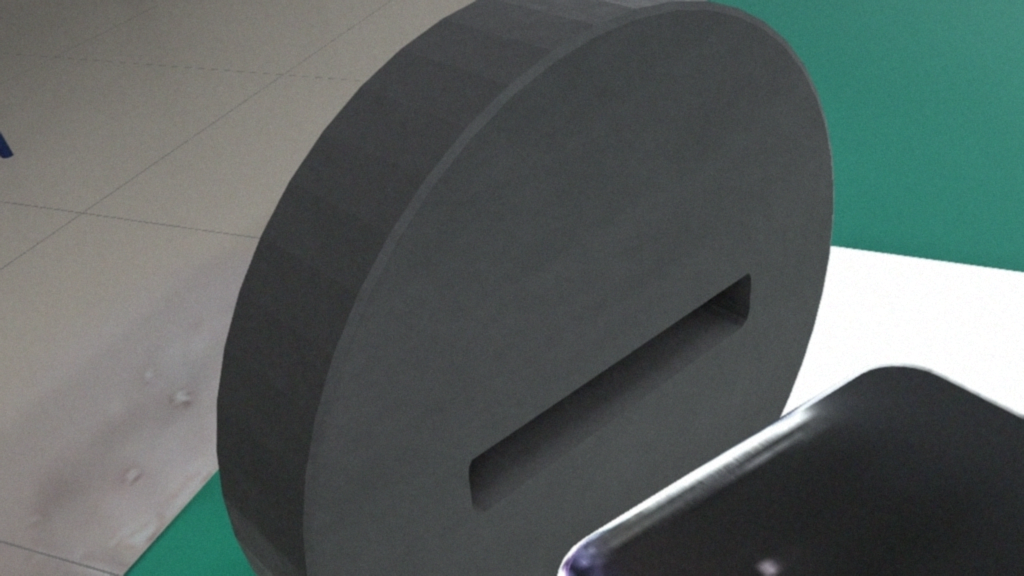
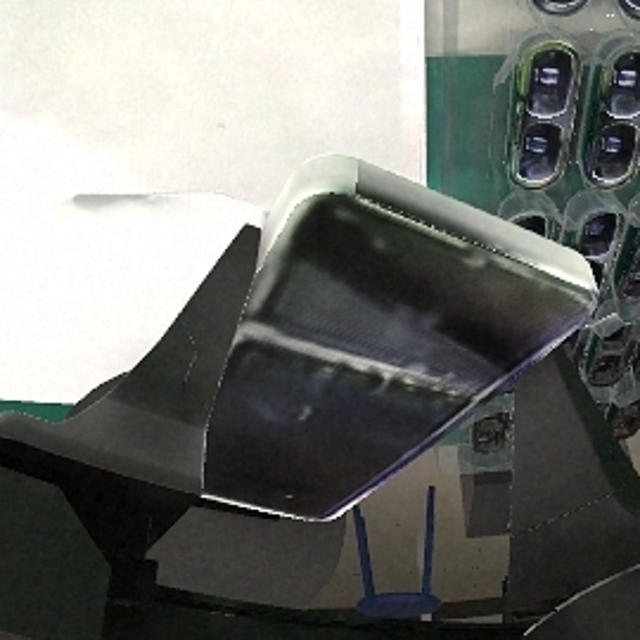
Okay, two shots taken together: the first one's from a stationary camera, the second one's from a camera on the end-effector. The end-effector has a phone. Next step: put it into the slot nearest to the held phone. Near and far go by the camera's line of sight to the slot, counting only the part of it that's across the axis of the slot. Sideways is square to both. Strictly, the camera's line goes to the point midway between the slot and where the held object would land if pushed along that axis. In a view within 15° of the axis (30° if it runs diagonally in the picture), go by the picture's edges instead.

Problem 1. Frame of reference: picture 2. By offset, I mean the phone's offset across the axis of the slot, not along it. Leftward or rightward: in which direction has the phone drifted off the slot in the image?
Rightward
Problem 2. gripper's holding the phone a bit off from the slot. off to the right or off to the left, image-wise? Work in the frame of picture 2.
to the right
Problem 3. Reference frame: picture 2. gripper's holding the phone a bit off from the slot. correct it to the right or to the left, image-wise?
to the left
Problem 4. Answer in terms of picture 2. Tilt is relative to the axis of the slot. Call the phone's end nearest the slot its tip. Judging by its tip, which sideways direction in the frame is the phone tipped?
Left
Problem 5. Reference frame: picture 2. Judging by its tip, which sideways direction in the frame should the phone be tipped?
Right
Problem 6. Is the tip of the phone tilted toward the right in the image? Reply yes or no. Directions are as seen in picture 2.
no
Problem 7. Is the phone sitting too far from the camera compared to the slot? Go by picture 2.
No
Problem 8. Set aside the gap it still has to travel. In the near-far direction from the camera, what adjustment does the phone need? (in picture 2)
Move it farther from the camera.
